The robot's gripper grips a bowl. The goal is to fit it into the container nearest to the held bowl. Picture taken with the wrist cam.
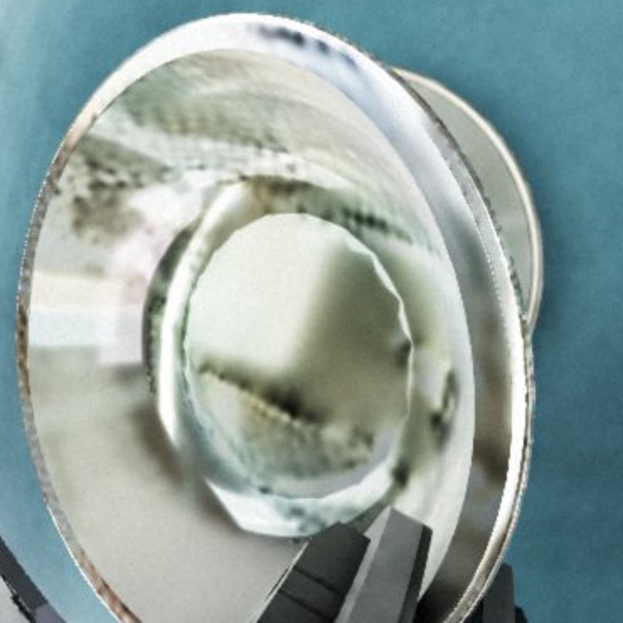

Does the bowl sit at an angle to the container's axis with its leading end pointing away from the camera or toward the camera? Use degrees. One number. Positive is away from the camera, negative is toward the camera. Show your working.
If it were straight, the bowl would be seen about 33° from end-on
It's seen about 40° from end-on
Its back end leans 40 - 33 = 7° away from the camera, so its leading end points toward the camera
So: -7
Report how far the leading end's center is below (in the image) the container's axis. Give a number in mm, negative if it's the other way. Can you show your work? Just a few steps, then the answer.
Leading end at (277, 359), container at (319, 265)
Gap along the axis ≈ 34.8 mm
Pushed straight in, it lands at (333, 335)
Its miss has a component of 72.3 px down in the image
Scale that way ≈ 3.18 px/mm
Offset = 72.3 / 3.18 = 22.7 mm
So: 22.7
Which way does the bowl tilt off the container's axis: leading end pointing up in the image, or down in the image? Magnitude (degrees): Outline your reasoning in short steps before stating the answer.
Leading end at (277, 359)
30 mm back along its center line: (181, 372)
If it were straight, that would be at (197, 391)
The difference has a component of 20.7 px up in the image
At about 5.13 px/mm, that's 20.7 / 5.13 = 4.0 mm
Its back end leans asin(4.0 / 30) = 8° that way, so its leading end points down in the image
So: down, 8°
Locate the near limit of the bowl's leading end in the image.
(430, 330)
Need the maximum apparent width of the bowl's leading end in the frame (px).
314 px
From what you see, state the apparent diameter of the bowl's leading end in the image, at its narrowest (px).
253 px
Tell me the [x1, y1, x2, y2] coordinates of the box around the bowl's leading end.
[178, 198, 432, 510]
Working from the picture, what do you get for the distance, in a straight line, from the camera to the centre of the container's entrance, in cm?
13.8 cm
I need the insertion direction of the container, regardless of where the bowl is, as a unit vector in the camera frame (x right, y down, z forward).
[0.49, -0.05, 0.87]
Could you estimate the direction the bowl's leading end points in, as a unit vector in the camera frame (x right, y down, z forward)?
[0.62, 0.05, 0.78]
